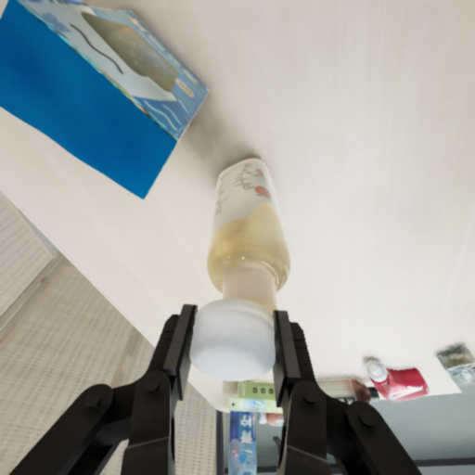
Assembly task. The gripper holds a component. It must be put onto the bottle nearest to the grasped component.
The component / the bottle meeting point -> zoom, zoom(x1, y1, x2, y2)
zoom(150, 200, 350, 400)
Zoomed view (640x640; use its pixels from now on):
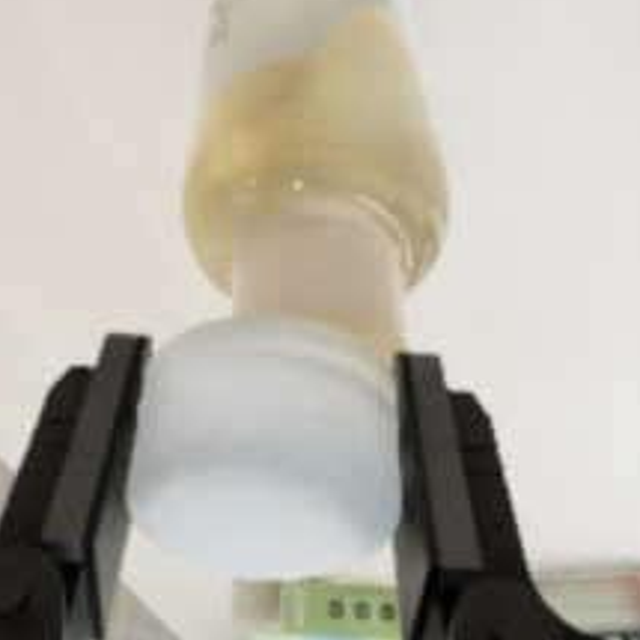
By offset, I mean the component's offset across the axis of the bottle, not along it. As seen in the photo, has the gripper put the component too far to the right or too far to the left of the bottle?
It has put it too far to the left.
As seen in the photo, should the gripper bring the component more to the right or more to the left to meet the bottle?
It should bring it more to the right.
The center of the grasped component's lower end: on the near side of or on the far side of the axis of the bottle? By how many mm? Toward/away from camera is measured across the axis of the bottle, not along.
17 mm to the near side
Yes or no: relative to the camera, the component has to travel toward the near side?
No
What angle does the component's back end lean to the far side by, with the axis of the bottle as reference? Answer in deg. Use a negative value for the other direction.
+0.5
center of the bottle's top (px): [318, 368]
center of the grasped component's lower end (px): [269, 393]
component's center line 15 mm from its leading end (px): [264, 484]
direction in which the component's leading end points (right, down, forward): [0.03, -0.62, 0.78]
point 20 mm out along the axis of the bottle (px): [320, 469]
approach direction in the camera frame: [0.02, -0.61, 0.79]
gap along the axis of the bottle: 16 mm
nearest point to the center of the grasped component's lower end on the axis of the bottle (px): [320, 449]
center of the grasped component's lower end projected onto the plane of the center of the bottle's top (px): [272, 311]
